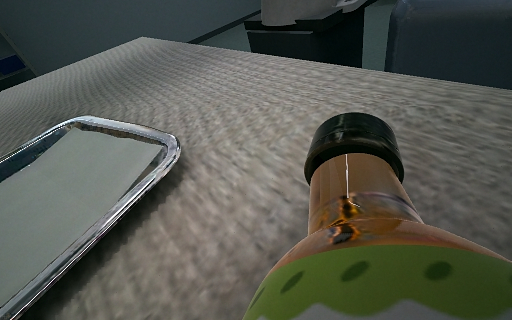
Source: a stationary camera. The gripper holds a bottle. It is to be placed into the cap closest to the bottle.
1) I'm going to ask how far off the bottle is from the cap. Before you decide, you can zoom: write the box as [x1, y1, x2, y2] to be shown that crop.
[200, 50, 470, 320]
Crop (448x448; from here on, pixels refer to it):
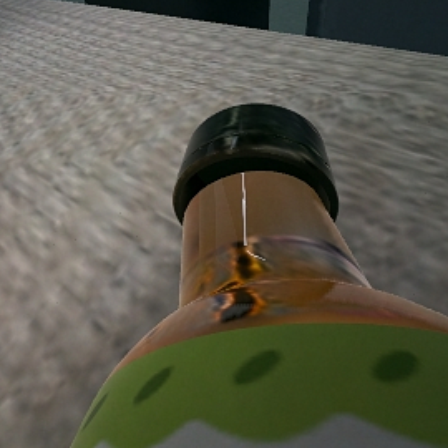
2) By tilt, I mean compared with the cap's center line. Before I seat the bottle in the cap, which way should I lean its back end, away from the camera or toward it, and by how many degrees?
Away from the camera, by 2 degrees.
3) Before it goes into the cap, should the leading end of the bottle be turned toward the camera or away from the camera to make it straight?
toward
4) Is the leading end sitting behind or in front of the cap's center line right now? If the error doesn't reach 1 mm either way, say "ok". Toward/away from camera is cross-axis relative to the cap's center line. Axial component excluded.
ok
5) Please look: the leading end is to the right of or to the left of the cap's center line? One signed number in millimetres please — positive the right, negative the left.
0
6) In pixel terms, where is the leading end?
(250,222)
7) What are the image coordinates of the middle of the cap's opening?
(249,210)
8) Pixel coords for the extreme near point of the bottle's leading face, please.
(251,170)
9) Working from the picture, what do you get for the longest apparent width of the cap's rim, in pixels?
151 px
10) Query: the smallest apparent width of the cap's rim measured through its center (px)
98 px
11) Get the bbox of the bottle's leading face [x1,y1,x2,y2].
[183, 170, 323, 264]
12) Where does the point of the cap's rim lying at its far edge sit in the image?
(248,254)
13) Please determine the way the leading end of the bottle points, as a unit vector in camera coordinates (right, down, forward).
[0.13, -0.64, 0.75]
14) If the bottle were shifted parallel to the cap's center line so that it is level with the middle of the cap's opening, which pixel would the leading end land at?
(250,210)
